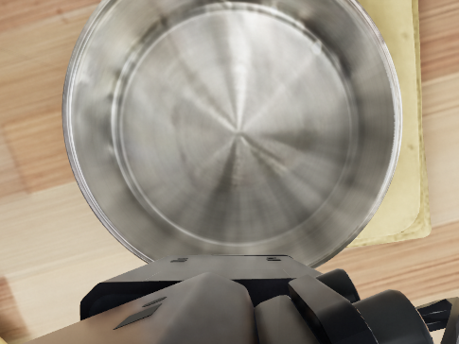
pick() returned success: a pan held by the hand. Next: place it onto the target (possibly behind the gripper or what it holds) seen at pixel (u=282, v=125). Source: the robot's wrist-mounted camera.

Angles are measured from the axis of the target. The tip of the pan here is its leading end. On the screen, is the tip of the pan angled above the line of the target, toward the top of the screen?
No
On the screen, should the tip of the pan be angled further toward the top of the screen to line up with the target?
Yes
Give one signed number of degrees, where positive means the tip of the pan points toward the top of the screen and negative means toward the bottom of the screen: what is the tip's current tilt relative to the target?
-6
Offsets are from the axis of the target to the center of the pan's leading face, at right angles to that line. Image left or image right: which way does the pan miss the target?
Image left
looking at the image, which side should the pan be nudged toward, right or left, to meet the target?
right
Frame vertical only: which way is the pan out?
Toward the bottom
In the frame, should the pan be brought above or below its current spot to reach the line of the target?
Above
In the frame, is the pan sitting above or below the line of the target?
Below
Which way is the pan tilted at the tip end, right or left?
Left
